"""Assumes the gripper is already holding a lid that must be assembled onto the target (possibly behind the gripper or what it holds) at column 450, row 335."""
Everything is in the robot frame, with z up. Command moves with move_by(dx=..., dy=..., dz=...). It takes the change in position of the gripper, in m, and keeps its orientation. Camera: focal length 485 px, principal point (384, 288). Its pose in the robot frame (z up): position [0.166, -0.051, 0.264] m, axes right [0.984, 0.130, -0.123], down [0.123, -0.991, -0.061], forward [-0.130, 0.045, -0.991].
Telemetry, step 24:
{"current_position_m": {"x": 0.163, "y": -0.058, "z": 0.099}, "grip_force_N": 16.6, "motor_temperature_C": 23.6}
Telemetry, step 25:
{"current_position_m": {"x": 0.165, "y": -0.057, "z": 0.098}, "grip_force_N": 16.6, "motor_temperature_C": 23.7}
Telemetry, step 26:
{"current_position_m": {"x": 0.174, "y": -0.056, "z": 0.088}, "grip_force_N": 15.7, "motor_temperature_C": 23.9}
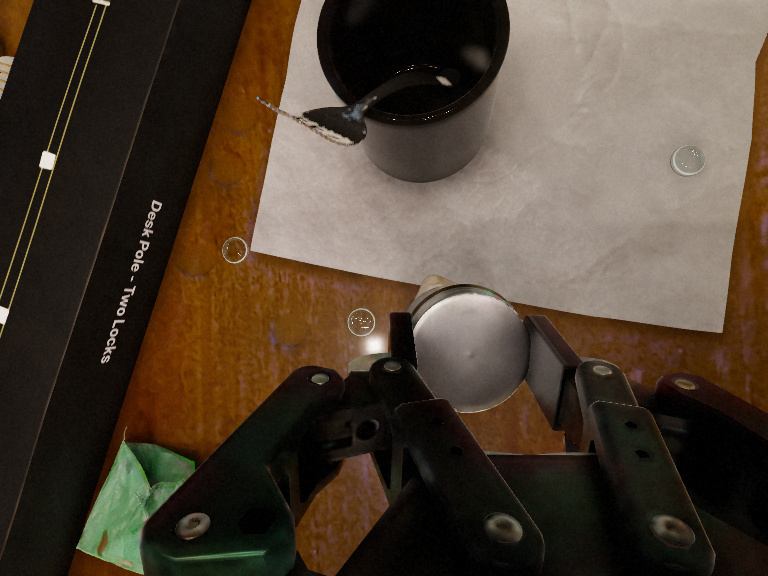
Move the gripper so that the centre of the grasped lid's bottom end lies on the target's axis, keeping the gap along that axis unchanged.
move_by(dx=-0.004, dy=0.002, dz=0.000)
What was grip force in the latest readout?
15.7 N
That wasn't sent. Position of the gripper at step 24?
{"x": 0.163, "y": -0.058, "z": 0.099}
